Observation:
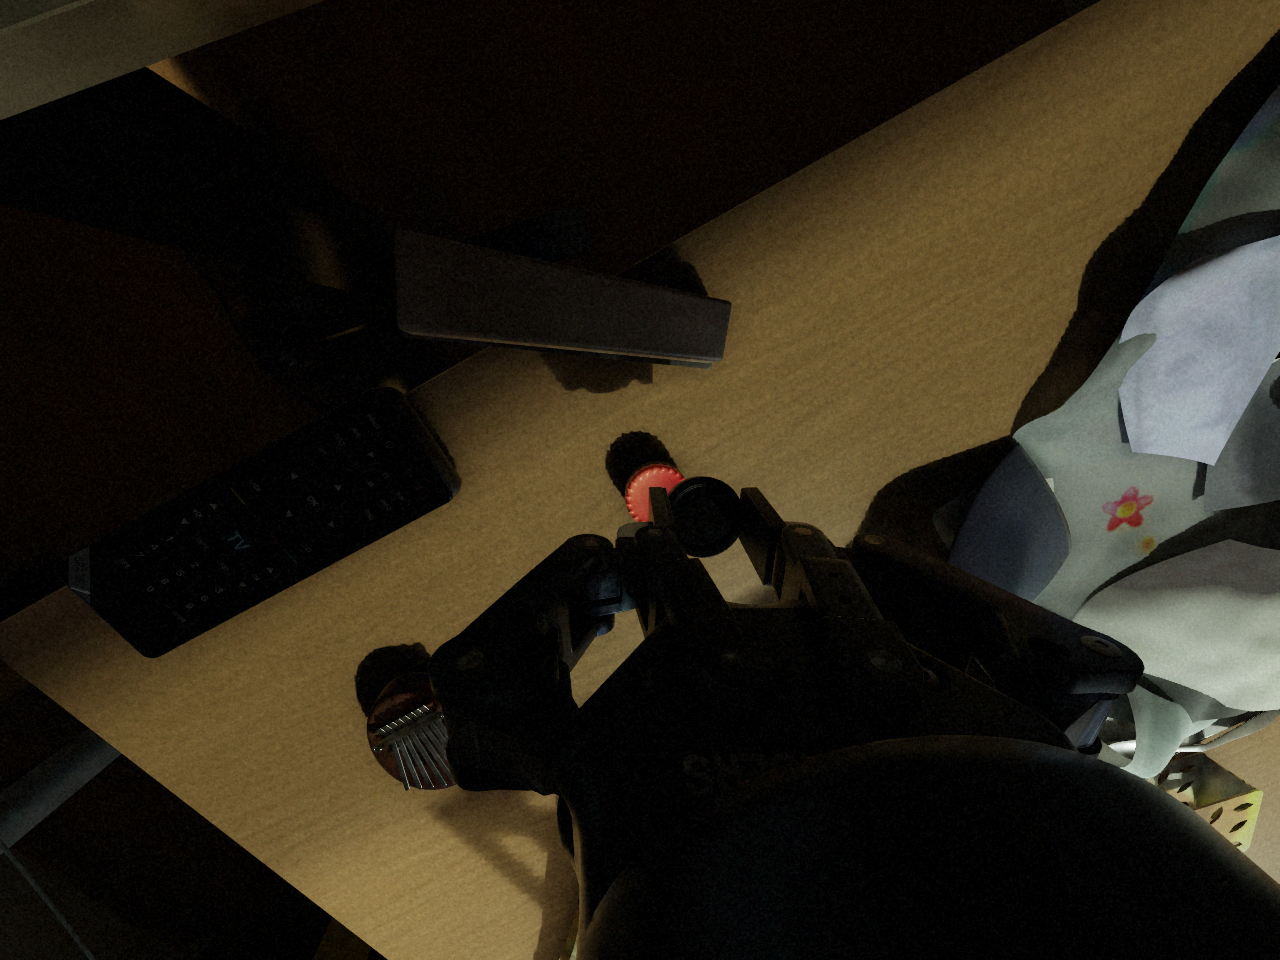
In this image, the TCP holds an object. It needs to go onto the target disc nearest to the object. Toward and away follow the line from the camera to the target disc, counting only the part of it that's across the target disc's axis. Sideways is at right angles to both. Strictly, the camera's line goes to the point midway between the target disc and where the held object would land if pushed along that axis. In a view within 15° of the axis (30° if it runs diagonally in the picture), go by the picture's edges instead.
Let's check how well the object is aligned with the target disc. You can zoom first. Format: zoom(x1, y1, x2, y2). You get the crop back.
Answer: zoom(600, 400, 810, 610)
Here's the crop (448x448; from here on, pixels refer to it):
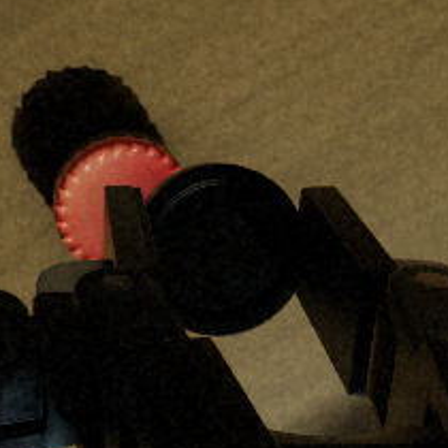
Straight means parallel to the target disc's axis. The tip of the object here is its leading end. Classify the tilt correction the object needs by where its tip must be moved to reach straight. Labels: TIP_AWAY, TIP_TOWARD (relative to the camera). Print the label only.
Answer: TIP_TOWARD
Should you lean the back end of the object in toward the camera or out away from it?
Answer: away
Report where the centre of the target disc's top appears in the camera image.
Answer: [125, 210]
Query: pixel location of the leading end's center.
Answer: [214, 245]
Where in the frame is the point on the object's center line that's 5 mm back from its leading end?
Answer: [219, 249]
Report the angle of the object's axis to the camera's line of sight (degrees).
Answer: 13
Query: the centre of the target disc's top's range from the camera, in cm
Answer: 20.6 cm
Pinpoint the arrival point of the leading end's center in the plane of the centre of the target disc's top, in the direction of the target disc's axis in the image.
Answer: [178, 190]
